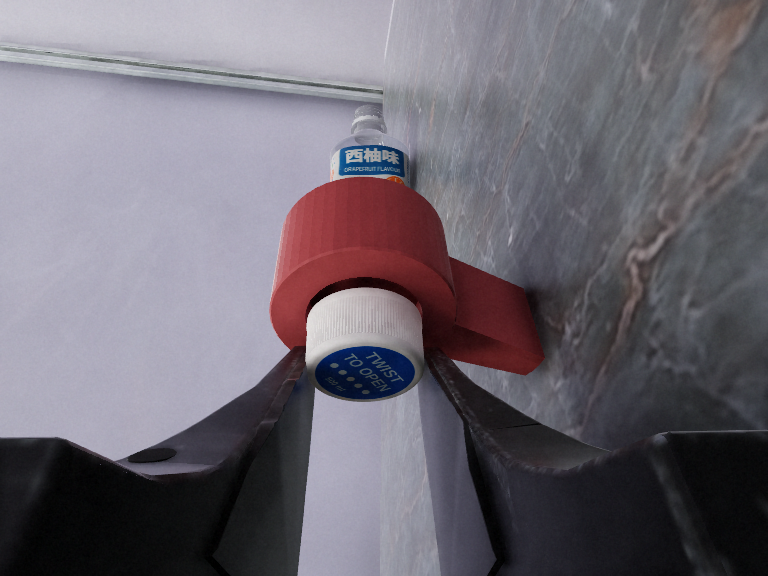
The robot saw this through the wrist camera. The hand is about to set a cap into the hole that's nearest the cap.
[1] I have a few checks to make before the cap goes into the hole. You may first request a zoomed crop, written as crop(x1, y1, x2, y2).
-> crop(240, 230, 490, 480)
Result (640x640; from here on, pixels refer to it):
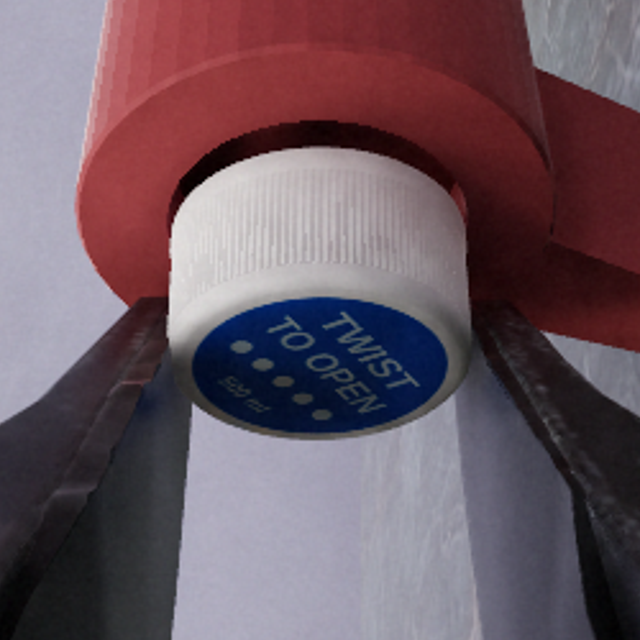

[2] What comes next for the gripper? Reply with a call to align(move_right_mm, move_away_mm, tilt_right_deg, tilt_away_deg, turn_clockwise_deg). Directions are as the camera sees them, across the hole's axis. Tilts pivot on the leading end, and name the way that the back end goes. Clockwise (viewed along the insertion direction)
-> align(-0.1, 0.1, 0, -4, 0)
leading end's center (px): (319, 242)
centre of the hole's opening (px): (317, 228)
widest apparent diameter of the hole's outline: 300 px
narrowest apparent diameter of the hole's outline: 198 px
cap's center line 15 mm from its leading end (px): (320, 365)
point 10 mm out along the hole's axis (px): (318, 302)
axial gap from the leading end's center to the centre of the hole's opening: 2 mm
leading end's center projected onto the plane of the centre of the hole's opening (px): (318, 227)
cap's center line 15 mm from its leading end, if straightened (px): (320, 359)
